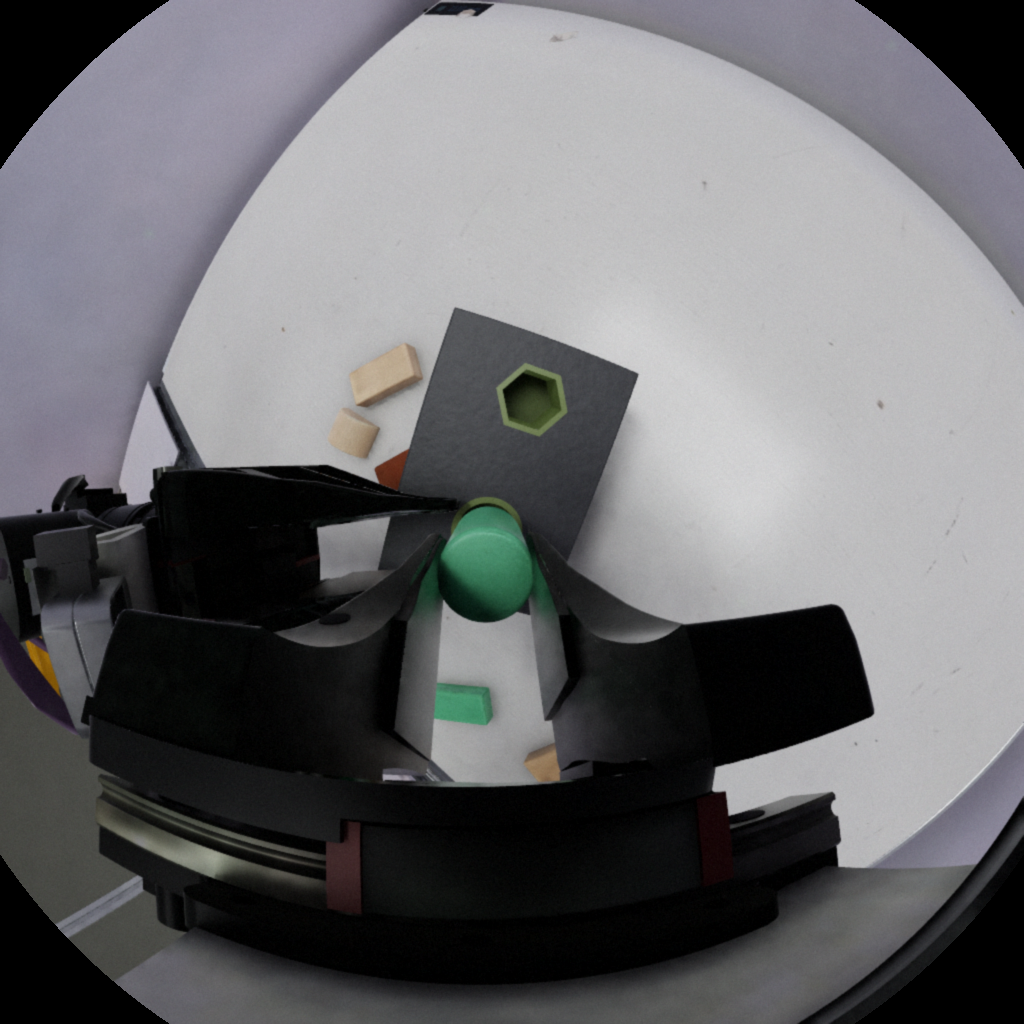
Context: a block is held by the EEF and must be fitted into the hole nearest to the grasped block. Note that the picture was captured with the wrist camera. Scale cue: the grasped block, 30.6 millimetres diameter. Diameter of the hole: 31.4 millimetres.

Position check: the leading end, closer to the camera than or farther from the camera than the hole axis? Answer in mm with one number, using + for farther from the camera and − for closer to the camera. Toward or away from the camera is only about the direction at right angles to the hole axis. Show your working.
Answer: Leading end at (487, 540), hole at (486, 531)
Gap along the axis ≈ 33.7 mm
Pushed straight in, it lands at (487, 517)
Its miss has a component of 14.6 px closer to the camera
Scale that way ≈ 1.82 px/mm
Offset = 14.6 / 1.82 = 8.0 mm
Final answer: -8.0
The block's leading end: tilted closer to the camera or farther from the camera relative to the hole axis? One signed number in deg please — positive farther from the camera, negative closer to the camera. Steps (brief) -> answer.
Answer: Leading end at (487, 540)
50 mm back along its center line: (486, 567)
If it were straight, that would be at (488, 593)
The difference has a component of 24.3 px closer to the camera
At about 2.7 px/mm, that's 24.3 / 2.7 = 9.0 mm
Its rear end leans asin(9.0 / 50) = 10° that way, so its leading end points farther from the camera
Final answer: 10
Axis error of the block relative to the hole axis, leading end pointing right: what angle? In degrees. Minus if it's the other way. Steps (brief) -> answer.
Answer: Leading end at (487, 540)
50 mm back along its center line: (486, 567)
If it were straight, that would be at (488, 593)
The difference has a component of 1.9 px left
At about 3.02 px/mm, that's 1.9 / 3.02 = 0.6 mm
Its rear end leans asin(0.6 / 50) = 1° that way, so its leading end points right
Final answer: 1
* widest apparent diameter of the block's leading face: 68 px
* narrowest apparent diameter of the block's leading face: 67 px
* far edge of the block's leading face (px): (487, 573)
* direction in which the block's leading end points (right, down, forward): [-0.05, -0.11, 0.99]
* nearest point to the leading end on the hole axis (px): (486, 557)
